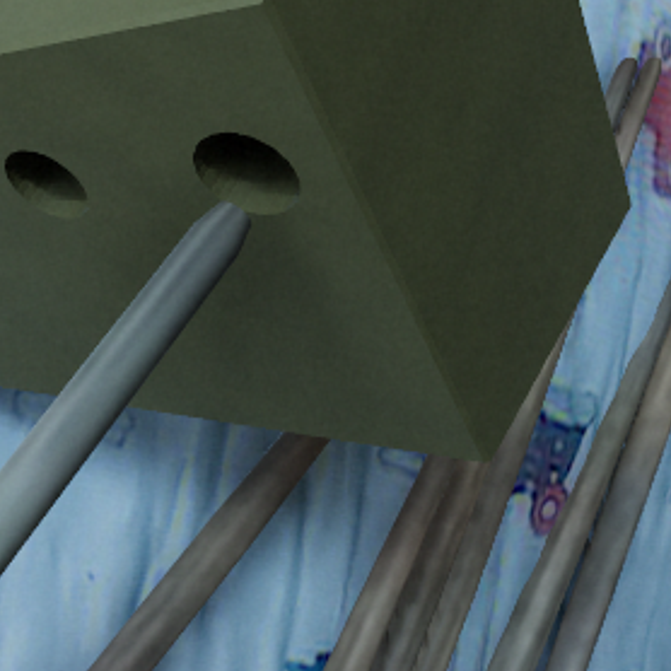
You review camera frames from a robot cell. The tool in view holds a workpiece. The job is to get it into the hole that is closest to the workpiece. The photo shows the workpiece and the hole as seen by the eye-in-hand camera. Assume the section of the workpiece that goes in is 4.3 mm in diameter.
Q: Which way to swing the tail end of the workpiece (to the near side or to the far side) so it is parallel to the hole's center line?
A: near side

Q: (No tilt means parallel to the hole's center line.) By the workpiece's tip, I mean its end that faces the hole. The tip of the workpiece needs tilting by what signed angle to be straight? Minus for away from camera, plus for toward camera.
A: -10°

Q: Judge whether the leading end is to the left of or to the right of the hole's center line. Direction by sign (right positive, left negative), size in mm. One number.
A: 0.8

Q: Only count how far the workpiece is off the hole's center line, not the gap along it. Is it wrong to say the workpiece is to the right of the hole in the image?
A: No

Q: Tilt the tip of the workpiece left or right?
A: Left

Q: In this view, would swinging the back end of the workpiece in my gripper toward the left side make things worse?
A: Yes

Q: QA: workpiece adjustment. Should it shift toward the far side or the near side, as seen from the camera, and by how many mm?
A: Far side, 0.6 mm

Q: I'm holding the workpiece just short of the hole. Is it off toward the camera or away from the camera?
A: It's off toward the camera.
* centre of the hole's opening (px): [245, 175]
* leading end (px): [235, 214]
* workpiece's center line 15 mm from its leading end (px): [94, 398]
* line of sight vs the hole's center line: 56°
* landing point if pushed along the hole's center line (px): [258, 175]
